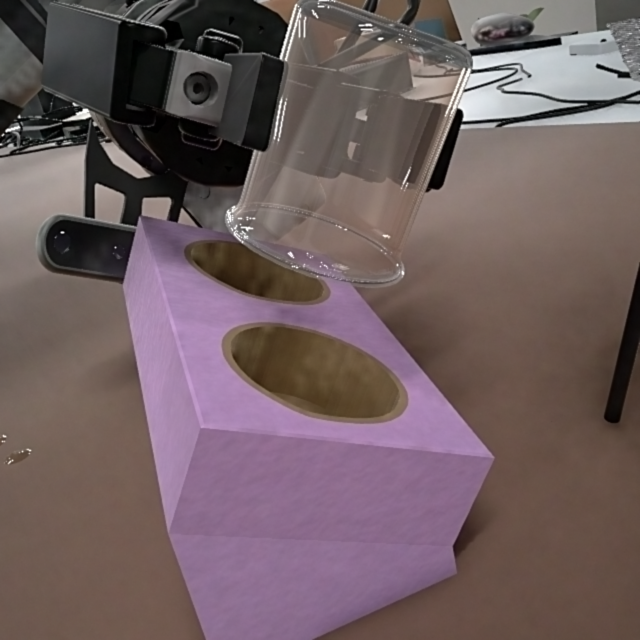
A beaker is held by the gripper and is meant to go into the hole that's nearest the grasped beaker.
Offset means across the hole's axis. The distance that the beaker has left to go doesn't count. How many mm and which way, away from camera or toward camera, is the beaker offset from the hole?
1.3 mm toward the camera.
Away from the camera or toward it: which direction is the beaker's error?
Toward the camera.
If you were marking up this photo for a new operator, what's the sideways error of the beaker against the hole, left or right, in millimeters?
Left, 11.4 mm
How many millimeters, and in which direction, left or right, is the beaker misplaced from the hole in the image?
11.4 mm, left
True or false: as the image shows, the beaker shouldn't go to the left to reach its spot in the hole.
True
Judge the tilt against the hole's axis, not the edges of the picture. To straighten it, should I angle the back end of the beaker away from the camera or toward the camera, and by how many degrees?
Away from the camera, 2 degrees
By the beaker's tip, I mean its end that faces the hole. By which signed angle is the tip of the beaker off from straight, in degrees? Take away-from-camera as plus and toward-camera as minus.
+2°
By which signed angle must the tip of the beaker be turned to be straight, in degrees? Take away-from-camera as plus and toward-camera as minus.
-2°
